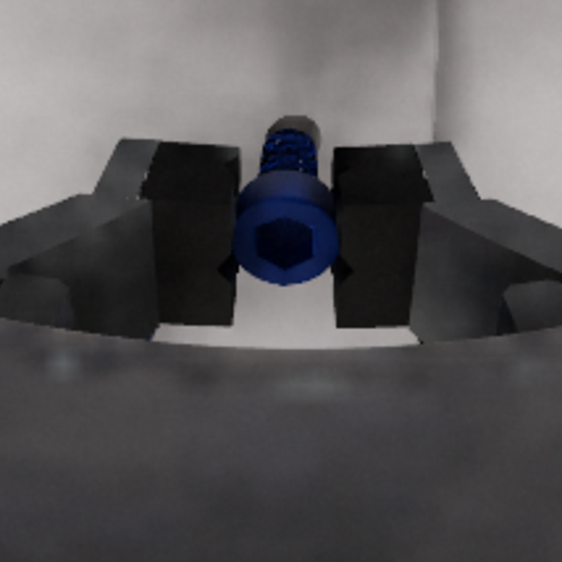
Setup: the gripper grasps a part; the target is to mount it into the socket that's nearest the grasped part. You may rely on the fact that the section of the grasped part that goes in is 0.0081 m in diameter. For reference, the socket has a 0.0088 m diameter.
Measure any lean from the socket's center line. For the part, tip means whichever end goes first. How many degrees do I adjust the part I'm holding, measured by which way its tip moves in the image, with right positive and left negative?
-6°
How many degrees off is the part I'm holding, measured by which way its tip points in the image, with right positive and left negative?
6°
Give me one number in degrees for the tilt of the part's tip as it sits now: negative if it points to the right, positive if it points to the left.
-6°
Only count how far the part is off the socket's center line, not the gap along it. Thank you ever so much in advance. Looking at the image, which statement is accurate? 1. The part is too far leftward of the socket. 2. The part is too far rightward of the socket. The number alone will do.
1
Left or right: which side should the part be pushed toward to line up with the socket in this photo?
right
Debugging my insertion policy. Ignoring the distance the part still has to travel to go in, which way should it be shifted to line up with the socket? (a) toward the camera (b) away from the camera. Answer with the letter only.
b
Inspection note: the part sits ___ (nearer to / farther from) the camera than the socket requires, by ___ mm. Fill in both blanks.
Nearer to, 1.9 mm
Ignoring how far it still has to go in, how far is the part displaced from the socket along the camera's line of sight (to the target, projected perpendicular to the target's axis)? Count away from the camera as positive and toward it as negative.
-1.9 mm
